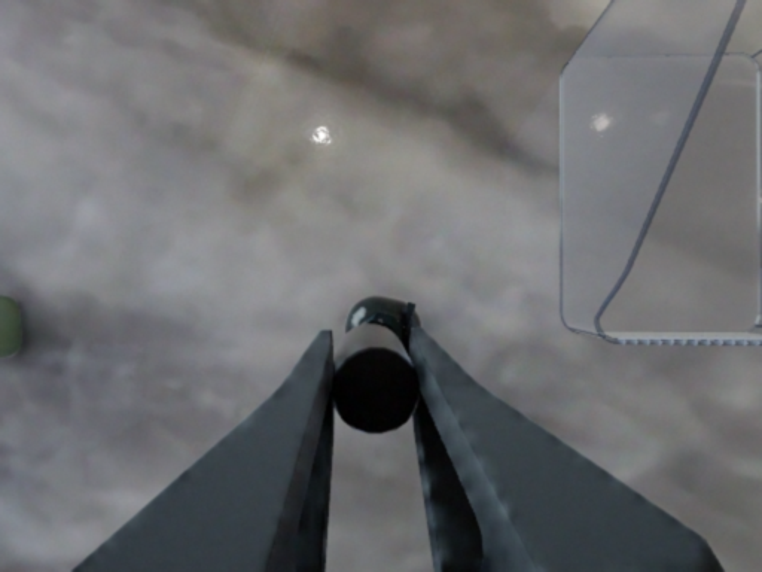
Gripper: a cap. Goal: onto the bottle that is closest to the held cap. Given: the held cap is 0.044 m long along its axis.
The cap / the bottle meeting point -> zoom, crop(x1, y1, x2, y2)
crop(290, 280, 440, 430)
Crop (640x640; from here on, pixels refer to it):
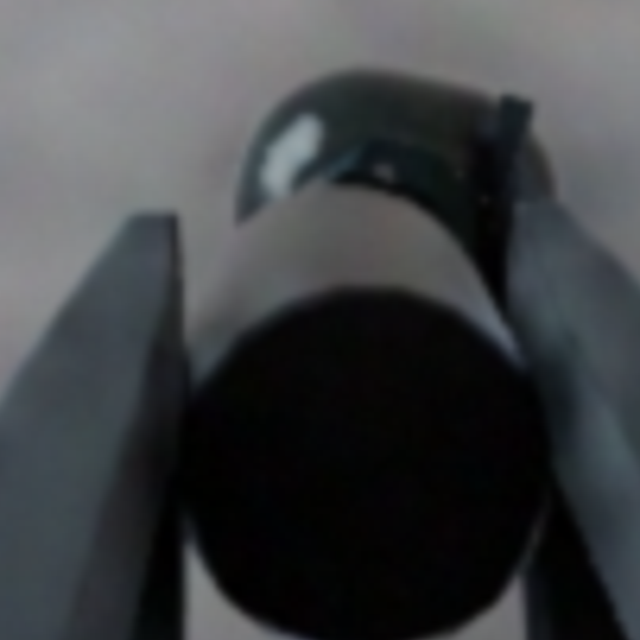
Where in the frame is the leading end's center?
(340, 328)
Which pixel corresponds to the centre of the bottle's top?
(363, 280)
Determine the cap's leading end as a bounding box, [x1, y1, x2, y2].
[194, 184, 484, 473]
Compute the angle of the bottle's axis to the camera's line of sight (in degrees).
8.1
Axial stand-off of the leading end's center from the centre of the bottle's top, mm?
Hard to tell from nearly end-on: probably 0 to 10 mm. A look from the side would help.
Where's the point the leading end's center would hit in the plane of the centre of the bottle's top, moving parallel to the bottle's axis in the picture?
(343, 321)
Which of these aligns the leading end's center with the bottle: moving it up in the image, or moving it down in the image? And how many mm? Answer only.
3 mm up
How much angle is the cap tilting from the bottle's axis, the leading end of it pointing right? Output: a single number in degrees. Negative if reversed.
-6.1
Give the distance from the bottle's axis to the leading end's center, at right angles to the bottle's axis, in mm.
3
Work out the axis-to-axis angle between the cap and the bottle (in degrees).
6.1
